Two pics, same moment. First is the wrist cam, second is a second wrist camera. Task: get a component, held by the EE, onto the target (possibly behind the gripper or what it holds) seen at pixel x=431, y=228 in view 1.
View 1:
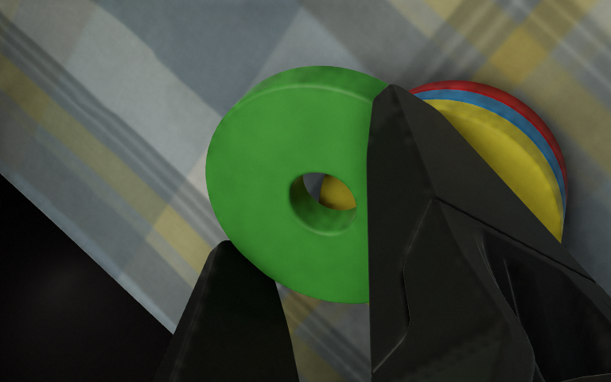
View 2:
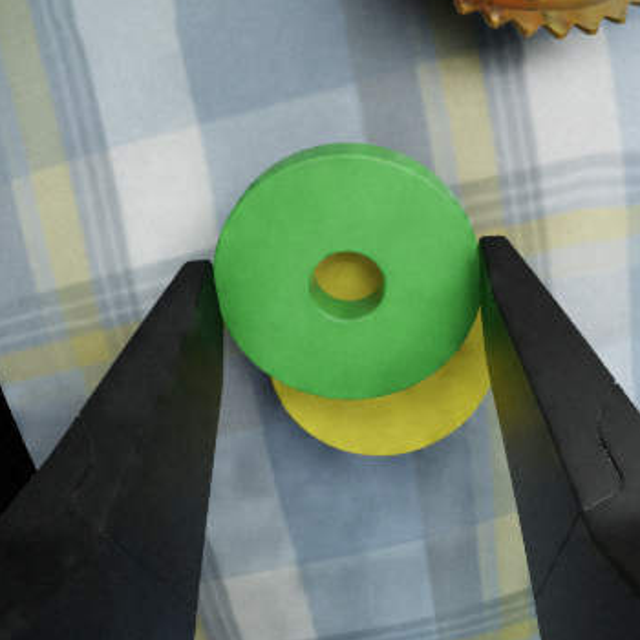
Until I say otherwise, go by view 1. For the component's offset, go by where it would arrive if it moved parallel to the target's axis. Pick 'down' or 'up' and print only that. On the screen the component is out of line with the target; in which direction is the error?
up
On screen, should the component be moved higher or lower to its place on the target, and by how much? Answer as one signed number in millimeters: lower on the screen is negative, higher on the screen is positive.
-8.5 mm
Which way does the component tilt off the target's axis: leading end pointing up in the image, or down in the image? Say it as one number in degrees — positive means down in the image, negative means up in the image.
-10.5
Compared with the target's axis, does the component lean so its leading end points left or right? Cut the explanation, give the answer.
left
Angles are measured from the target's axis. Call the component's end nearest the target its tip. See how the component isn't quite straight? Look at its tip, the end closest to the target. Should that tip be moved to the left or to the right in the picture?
Right
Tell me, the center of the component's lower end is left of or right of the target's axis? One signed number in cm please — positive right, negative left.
-1.68
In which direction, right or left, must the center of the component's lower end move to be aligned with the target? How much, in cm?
right, 1.68 cm
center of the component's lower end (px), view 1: (335, 180)
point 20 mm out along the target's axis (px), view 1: (403, 279)
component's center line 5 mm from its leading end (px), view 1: (326, 195)
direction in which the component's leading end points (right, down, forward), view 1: [0.34, -0.52, 0.79]
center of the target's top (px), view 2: (385, 353)
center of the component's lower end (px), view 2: (348, 267)
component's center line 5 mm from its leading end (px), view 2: (347, 279)
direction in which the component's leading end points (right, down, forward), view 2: [0.08, -0.45, 0.89]
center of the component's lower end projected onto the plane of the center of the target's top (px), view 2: (347, 261)
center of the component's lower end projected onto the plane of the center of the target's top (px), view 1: (343, 172)
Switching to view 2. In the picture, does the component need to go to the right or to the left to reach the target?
It needs to go to the right.
